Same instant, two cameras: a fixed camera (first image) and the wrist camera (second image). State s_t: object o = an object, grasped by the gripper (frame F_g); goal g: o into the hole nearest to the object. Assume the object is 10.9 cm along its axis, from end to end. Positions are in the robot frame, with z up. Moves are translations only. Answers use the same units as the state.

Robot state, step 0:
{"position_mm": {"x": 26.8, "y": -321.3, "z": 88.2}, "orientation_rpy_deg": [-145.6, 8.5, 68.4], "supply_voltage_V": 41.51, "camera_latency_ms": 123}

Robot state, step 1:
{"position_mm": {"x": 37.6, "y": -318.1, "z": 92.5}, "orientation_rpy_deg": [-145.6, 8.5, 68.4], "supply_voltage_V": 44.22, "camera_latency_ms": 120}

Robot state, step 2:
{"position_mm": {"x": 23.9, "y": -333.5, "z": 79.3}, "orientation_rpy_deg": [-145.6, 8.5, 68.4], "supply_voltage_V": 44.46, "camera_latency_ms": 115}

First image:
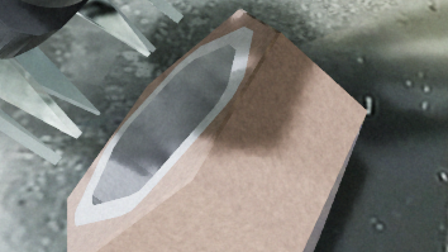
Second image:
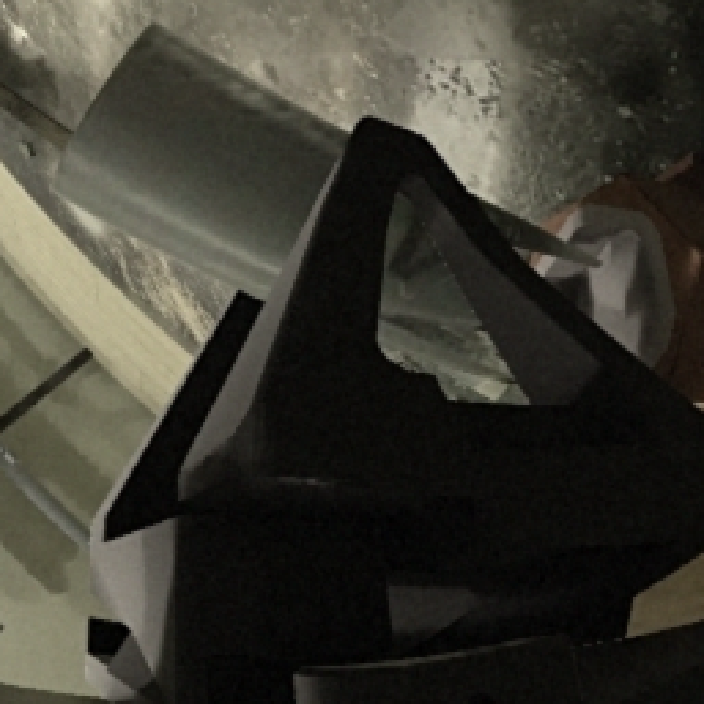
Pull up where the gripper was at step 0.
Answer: {"x": 26.8, "y": -321.3, "z": 88.2}

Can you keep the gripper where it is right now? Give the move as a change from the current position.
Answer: {"x": 0.0, "y": 0.0, "z": 0.0}
